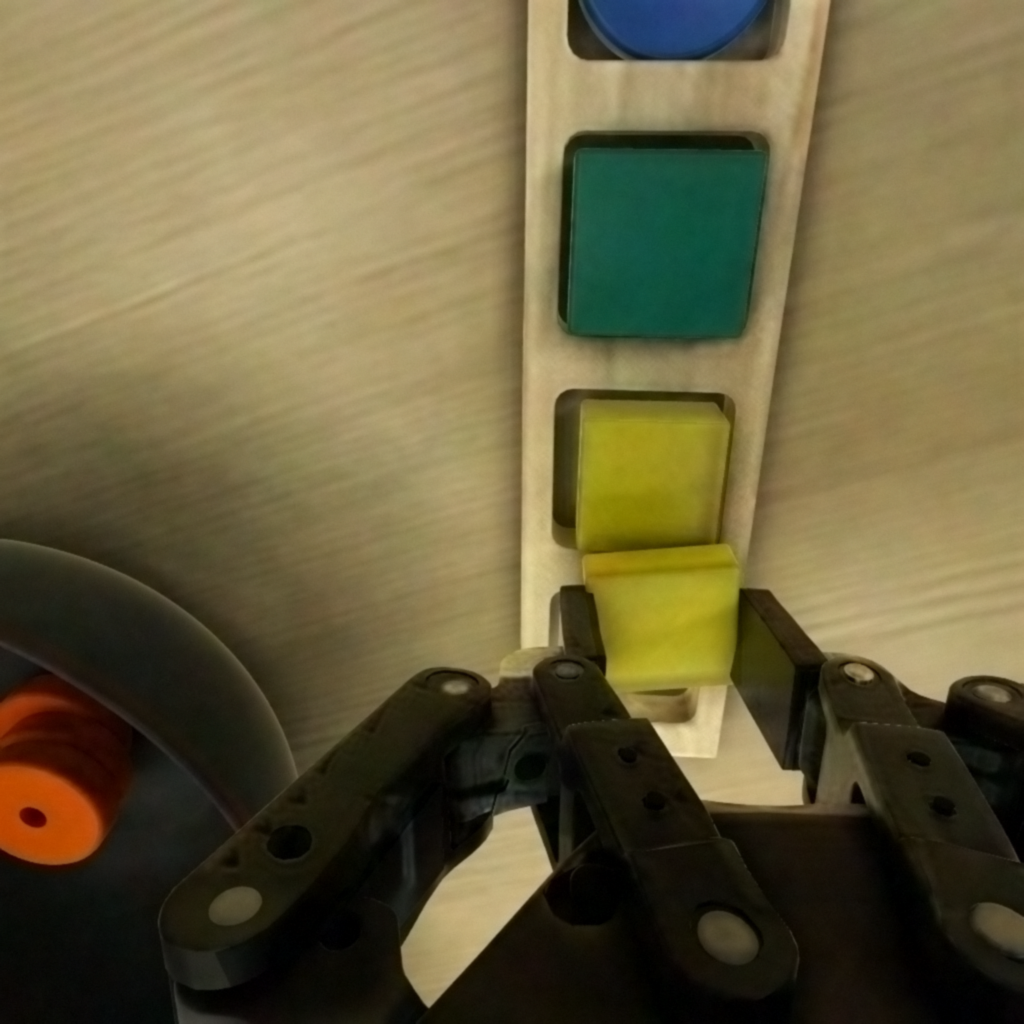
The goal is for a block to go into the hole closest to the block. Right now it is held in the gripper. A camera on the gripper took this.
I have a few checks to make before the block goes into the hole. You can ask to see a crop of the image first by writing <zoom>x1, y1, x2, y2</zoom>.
<zoom>460, 310, 990, 840</zoom>
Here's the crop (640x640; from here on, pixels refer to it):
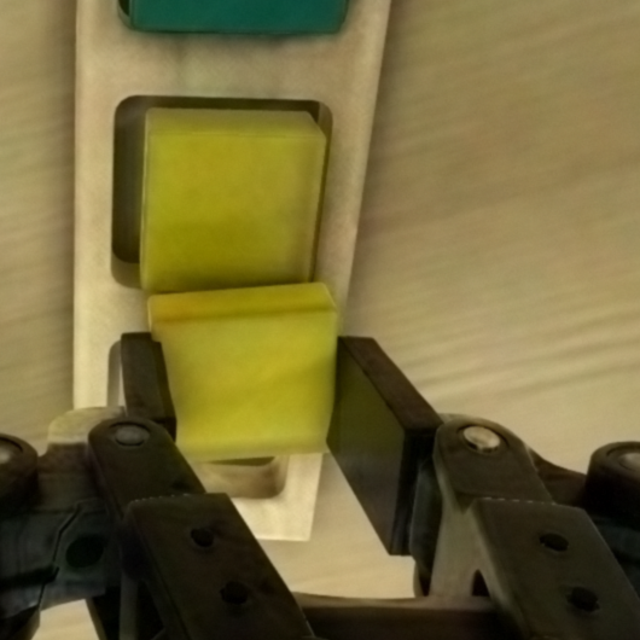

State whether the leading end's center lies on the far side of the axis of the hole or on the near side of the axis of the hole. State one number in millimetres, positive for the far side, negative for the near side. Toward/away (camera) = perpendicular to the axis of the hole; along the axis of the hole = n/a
-20

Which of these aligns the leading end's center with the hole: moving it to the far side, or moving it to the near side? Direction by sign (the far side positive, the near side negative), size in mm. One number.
20

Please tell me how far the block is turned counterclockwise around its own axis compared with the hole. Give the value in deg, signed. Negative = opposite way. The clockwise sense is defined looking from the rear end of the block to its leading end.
6

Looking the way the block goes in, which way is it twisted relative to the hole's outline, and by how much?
Counterclockwise, 6°

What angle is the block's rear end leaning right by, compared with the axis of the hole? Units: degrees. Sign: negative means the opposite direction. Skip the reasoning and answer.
2

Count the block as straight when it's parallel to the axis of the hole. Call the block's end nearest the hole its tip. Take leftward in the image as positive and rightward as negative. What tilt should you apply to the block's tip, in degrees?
-2°

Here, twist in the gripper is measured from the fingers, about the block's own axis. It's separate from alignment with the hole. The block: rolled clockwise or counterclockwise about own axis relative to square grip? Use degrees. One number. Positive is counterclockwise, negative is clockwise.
6

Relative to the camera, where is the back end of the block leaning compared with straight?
Away from the camera

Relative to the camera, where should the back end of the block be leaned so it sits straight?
Toward the camera

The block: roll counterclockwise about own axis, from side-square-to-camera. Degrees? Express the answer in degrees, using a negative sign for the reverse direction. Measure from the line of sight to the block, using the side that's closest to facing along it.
-11
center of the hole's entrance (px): [199, 421]
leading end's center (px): [236, 358]
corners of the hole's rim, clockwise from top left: [108, 337], [304, 344], [284, 500], [103, 491]
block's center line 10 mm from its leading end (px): [245, 389]
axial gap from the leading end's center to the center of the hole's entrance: 10 mm
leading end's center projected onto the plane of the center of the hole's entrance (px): [231, 332]
